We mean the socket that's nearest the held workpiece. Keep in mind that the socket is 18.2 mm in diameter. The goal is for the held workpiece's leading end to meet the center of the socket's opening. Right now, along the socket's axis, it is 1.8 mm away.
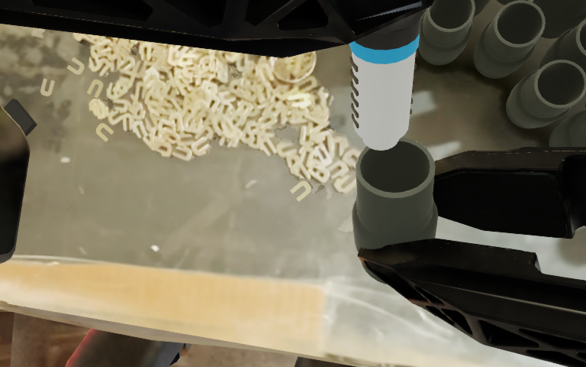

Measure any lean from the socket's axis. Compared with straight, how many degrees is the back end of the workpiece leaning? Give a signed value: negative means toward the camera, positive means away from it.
+2°
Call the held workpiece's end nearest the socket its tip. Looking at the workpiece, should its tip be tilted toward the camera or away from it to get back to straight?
away
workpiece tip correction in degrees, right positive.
3
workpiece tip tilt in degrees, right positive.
-3
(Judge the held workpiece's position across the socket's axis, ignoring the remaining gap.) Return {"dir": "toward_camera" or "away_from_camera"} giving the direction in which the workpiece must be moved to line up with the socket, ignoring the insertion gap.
{"dir": "toward_camera"}
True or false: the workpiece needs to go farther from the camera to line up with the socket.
False
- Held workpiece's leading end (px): (380, 137)
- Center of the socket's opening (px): (394, 164)
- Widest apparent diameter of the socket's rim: 71 px
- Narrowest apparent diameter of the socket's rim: 53 px
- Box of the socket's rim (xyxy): [360, 138, 430, 192]
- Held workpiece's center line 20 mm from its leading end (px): (382, 79)
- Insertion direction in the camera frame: [0.17, 0.61, 0.78]
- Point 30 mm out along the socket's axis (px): (393, 76)
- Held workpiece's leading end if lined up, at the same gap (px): (394, 159)
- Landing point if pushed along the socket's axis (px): (380, 141)
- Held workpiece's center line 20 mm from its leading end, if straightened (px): (377, 81)
